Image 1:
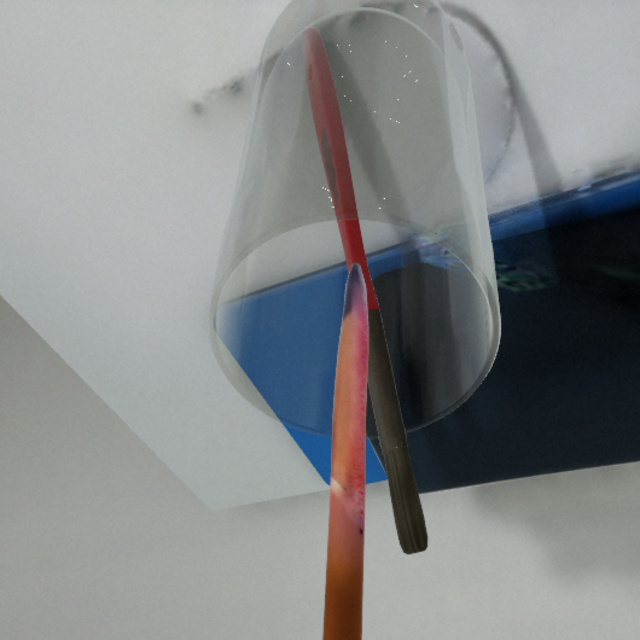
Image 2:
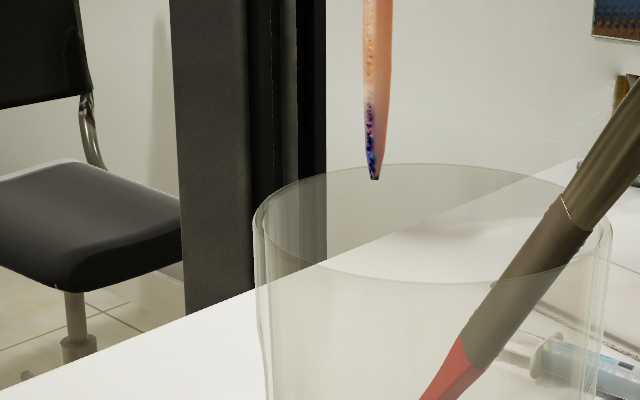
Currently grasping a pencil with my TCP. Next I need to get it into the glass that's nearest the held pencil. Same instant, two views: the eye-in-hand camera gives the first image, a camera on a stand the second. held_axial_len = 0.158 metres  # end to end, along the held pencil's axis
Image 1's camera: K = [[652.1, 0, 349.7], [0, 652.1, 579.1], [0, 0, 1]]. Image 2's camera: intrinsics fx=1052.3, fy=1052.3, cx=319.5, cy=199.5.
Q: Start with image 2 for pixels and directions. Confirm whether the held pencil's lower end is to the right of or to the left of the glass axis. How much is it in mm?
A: Left, 13.8 mm
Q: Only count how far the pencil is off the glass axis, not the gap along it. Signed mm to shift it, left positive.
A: -13.8 mm
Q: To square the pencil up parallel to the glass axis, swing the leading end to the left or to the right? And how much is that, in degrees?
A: Right, 1 deg
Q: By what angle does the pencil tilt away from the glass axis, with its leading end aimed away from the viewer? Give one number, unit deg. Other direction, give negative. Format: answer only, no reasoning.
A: 1
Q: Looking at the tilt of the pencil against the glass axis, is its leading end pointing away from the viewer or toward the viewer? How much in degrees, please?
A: Away, 1 deg
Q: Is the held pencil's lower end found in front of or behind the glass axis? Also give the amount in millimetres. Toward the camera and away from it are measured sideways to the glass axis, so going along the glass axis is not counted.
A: Behind, 24.0 mm
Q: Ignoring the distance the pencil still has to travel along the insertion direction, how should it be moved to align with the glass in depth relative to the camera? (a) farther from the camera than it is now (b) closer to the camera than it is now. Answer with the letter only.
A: b
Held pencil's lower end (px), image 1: (356, 265)
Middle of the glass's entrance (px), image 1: (353, 348)
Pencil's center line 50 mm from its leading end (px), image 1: (349, 426)
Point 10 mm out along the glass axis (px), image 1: (352, 374)
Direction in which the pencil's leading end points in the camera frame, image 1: [0.03, -0.91, 0.42]
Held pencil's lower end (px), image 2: (374, 180)
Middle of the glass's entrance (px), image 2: (430, 214)
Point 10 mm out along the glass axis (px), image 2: (431, 174)
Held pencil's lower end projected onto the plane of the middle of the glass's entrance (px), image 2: (374, 181)
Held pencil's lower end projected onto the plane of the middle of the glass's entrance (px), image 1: (356, 264)
